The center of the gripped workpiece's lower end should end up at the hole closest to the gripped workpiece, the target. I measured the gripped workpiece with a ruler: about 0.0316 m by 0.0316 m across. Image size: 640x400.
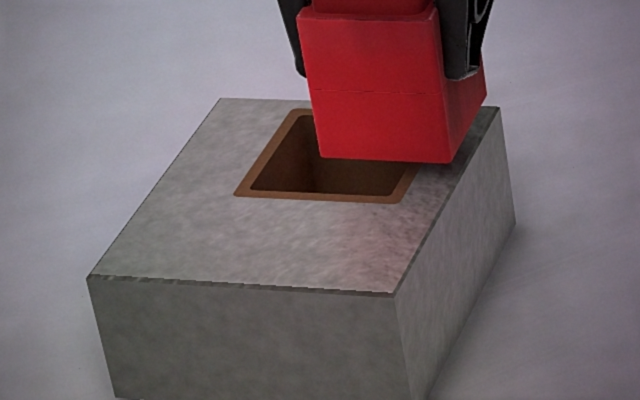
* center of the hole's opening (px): (343, 154)
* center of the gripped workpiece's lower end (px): (404, 124)
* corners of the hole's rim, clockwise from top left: (299, 114), (436, 119), (390, 196), (248, 190)
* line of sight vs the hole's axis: 61°
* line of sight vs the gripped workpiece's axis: 60°
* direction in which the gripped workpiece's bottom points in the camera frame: [0.15, 0.84, 0.52]
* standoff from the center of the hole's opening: 8 mm
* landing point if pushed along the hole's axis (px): (409, 154)
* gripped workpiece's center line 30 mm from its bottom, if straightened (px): (386, 9)

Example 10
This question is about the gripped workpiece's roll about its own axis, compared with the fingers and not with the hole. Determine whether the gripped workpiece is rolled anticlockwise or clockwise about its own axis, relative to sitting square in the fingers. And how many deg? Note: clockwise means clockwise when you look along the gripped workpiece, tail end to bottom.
clockwise, 2°

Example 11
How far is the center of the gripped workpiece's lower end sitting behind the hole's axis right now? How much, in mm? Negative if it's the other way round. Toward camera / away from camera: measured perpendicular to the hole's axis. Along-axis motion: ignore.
-5

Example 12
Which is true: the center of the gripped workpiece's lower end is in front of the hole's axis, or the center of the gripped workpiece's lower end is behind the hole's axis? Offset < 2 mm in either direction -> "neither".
in front

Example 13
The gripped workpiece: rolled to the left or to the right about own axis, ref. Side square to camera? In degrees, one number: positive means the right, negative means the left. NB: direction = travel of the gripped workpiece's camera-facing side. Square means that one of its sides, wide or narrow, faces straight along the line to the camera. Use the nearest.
-22

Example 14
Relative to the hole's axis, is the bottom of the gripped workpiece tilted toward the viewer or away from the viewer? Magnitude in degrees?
away, 1°

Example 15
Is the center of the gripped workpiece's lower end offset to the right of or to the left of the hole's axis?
right

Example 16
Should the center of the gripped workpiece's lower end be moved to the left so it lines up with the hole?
yes
